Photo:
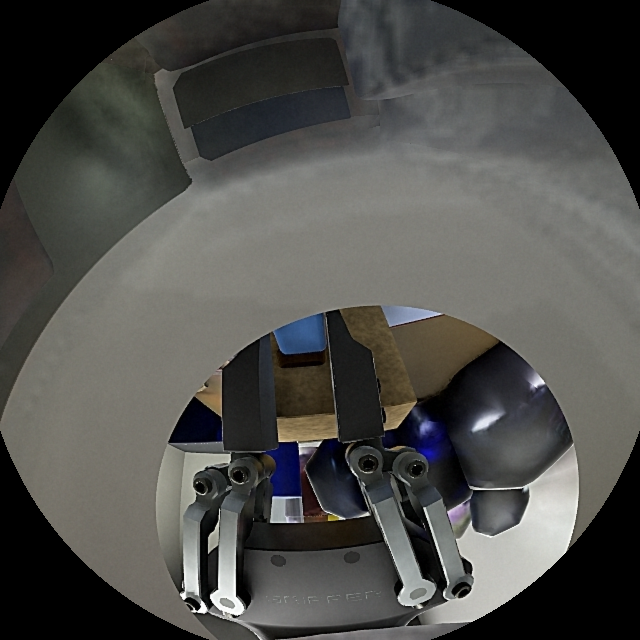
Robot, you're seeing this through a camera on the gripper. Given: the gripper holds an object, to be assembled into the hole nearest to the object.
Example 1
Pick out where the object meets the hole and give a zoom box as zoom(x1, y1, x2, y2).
zoom(250, 280, 360, 390)
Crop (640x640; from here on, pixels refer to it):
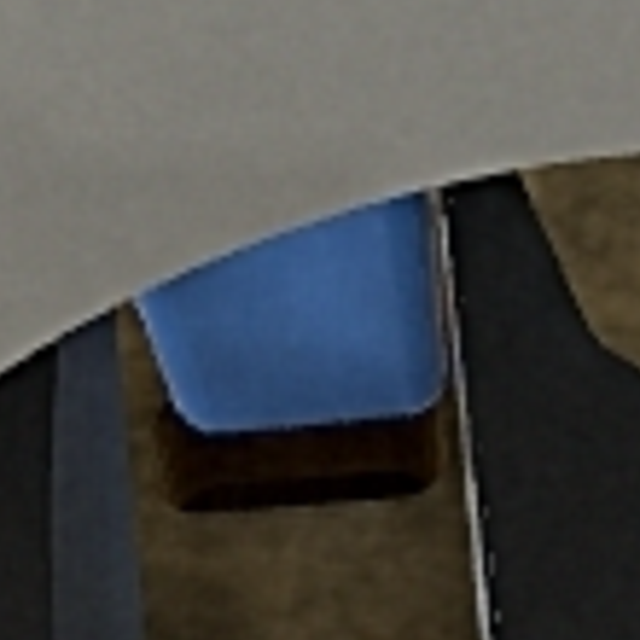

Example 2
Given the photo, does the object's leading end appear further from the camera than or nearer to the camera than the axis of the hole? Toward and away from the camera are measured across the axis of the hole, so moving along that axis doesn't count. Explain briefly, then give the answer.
Leading end at x=316, y=387, hole at x=296, y=441
Gap along the axis ≈ 1.6 mm
Pushed straight in, it lands at x=317, y=398
Its miss has a component of 40.3 px further from the camera
Scale that way ≈ 9.19 px/mm
Offset = 40.3 / 9.19 = 4.4 mm
=> Further

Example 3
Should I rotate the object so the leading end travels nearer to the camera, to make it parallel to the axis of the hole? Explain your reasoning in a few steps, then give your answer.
If it were straight, the object would be seen about 39° from end-on
It's seen about 36° from end-on
Its back end leans 39 - 36 = 3° nearer to the camera, so its leading end points further from the camera
=> Yes

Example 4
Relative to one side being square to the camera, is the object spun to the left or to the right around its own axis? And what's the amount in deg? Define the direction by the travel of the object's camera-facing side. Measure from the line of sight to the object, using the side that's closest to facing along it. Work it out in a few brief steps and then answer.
Across its leading end, its midline runs from x=195, y=399 to x=438, y=373
Square to the camera, that would run from x=196, y=414 to x=435, y=359
So it's rolled about 8° to the left
=> 8° left

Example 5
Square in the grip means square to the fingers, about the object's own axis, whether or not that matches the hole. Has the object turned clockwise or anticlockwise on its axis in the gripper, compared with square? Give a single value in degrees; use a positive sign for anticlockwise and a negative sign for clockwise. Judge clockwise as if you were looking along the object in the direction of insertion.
-1

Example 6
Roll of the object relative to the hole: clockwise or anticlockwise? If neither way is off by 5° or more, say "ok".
ok

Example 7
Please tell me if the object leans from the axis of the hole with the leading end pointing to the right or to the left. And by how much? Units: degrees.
4° right

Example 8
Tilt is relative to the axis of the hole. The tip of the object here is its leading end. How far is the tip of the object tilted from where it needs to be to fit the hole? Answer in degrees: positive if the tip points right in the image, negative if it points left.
+4°
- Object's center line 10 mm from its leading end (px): x=299, y=315
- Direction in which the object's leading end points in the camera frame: [0.08, 0.66, 0.75]
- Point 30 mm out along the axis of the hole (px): x=264, y=178
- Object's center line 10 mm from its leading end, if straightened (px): x=308, y=309
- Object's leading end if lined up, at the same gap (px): x=295, y=430
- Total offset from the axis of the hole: 4.9 mm
